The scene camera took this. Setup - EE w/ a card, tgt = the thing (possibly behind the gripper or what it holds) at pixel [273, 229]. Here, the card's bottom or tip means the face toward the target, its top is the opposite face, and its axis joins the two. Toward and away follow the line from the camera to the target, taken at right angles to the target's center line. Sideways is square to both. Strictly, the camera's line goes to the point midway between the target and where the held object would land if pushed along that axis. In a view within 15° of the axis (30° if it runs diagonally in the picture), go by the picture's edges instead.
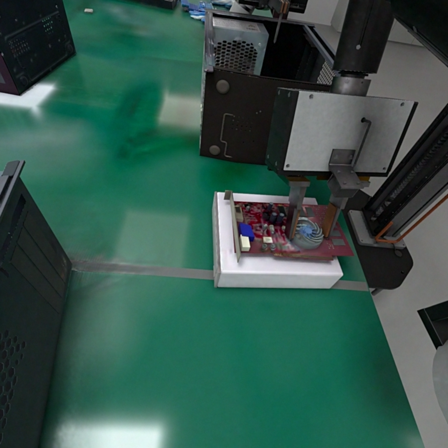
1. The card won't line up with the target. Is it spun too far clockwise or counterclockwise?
It's spun 3° too far counterclockwise.
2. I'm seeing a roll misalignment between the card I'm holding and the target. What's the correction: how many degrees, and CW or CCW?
3° CW
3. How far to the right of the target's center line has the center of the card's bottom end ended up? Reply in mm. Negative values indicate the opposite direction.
16.9
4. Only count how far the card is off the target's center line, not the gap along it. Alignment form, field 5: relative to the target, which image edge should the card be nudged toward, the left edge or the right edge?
Left edge
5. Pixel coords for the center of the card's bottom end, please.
[287, 228]
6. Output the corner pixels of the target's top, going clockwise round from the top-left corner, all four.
[214, 191], [315, 197], [343, 274], [217, 272]
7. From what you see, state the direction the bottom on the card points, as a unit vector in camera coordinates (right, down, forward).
[-0.14, 0.66, 0.74]
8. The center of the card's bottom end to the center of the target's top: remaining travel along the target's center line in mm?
13.6 mm
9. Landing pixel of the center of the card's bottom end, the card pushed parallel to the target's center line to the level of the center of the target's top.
[284, 234]
